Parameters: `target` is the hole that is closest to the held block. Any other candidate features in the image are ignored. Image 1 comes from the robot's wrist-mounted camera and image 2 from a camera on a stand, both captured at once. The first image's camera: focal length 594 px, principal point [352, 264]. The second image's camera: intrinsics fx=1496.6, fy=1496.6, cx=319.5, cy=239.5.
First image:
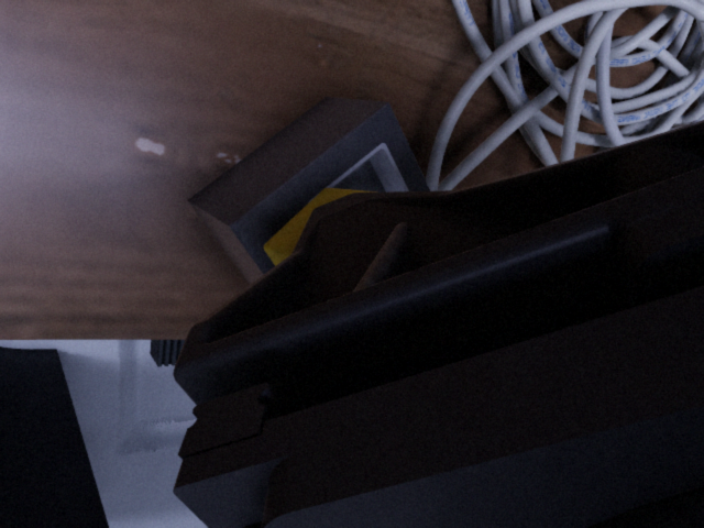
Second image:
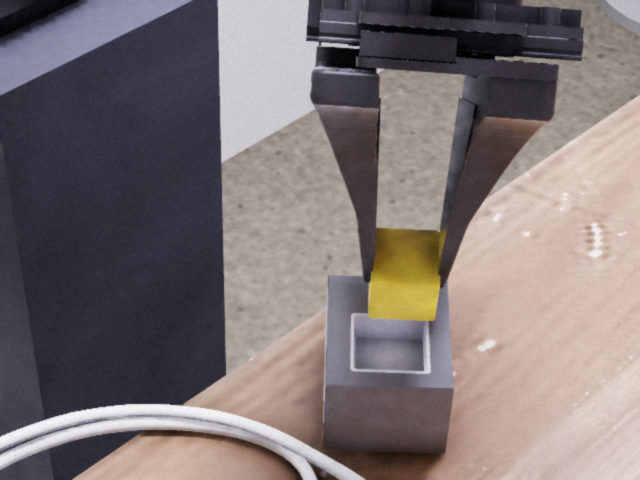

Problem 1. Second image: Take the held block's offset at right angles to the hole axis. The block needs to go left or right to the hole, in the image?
Left

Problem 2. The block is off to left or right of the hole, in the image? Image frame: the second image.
Right

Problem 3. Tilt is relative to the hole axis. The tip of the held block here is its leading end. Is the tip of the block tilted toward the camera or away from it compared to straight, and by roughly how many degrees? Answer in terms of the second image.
Away from the camera, 10.7°

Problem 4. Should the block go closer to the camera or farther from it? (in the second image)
Closer
